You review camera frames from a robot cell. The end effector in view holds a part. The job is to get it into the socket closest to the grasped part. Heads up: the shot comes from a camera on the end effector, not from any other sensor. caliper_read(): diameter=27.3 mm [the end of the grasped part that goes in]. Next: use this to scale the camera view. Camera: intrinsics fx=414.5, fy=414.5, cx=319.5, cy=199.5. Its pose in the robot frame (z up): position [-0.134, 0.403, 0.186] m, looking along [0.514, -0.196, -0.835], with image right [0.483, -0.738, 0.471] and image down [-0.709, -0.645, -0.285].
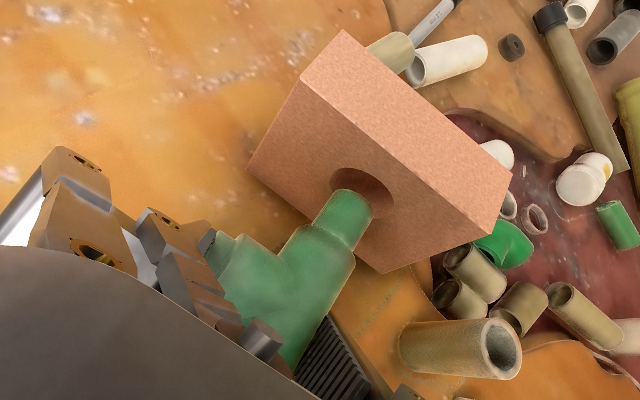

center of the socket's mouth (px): [360, 194]
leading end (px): [353, 205]
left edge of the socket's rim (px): [330, 175]
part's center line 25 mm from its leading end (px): [324, 250]
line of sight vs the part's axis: 57.3°
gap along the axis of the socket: 3.1 mm
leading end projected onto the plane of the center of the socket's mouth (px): [356, 199]
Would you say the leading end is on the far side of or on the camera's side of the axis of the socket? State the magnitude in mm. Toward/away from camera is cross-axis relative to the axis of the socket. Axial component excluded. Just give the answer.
5.2 mm to the far side
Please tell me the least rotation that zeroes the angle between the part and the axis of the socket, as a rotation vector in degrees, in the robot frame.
[0, 0, 1]
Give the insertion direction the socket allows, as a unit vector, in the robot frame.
[1.00, 0.00, 0.00]
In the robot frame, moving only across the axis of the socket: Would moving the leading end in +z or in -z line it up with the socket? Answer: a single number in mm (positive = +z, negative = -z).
5.0
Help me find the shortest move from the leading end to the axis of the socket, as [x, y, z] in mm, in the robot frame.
[0.0, 1.4, 5.0]
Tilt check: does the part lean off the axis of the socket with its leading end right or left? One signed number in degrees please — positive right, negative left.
0.7
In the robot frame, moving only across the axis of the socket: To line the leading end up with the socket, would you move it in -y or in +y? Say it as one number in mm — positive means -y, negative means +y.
-1.4
